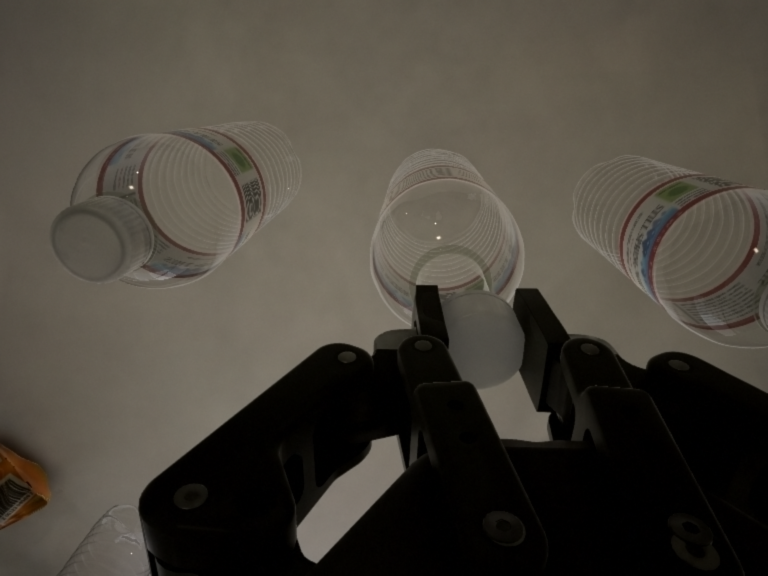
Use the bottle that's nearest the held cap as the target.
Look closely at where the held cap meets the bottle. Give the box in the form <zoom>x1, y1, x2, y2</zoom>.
<zoom>370, 180, 590, 400</zoom>
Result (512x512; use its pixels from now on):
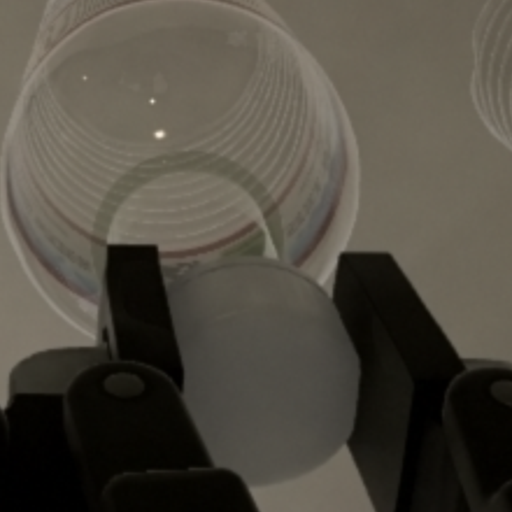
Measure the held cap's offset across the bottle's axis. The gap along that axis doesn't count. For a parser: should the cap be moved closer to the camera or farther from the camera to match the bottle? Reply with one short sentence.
It should be moved closer to the camera.
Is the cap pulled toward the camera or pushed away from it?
pushed
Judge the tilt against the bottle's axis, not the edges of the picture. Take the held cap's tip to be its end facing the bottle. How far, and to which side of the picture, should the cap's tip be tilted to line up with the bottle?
2.5° to the right
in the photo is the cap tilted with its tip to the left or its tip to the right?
left
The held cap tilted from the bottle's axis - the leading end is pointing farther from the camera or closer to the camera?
closer
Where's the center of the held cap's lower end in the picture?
[239, 348]
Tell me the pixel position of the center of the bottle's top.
[187, 246]
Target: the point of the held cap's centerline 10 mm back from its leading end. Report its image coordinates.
[251, 383]
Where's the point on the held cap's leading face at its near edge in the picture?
[220, 256]
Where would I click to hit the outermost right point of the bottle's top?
[284, 226]
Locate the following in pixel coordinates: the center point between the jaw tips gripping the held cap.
[239, 309]
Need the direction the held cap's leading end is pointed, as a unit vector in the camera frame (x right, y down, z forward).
[0.00, -0.39, 0.92]
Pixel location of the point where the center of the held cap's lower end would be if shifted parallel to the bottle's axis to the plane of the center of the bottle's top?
[225, 292]
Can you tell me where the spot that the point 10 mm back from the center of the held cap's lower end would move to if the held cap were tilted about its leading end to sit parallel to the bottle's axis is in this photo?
[247, 380]
